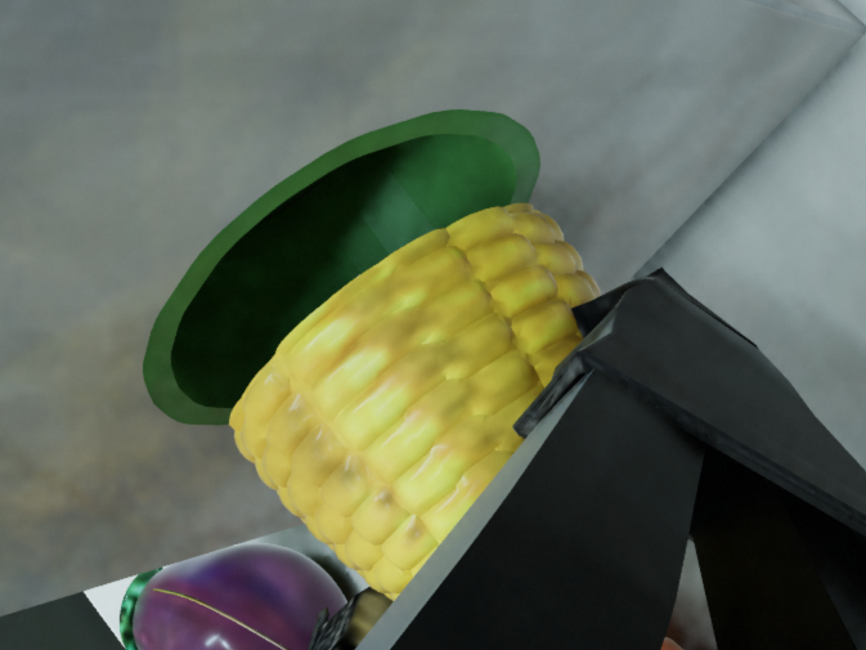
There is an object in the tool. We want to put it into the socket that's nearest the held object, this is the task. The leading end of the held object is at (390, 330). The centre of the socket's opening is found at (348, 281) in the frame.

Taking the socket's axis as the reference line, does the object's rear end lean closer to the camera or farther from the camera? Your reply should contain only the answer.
Farther
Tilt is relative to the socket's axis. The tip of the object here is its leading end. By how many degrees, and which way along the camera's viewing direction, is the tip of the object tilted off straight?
5.5° toward the camera
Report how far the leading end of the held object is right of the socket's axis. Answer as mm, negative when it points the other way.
1
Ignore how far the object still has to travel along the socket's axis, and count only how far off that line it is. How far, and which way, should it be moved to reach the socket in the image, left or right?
1 mm left
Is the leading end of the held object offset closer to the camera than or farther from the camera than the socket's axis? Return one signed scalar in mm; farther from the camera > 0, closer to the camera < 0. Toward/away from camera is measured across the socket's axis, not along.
4
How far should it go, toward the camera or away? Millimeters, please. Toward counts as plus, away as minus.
+4 mm
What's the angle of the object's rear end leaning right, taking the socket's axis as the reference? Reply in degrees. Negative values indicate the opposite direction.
0.5
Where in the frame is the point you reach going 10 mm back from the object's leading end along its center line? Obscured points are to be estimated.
(445, 407)
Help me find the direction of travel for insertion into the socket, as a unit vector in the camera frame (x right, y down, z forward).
[-0.53, -0.73, 0.42]
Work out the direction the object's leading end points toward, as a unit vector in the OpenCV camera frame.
[-0.56, -0.76, 0.33]
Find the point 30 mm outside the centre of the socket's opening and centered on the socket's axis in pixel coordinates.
(518, 523)
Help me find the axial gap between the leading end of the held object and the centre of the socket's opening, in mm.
5
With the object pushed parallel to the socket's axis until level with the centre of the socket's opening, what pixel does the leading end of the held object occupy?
(362, 291)
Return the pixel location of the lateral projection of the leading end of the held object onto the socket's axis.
(376, 321)
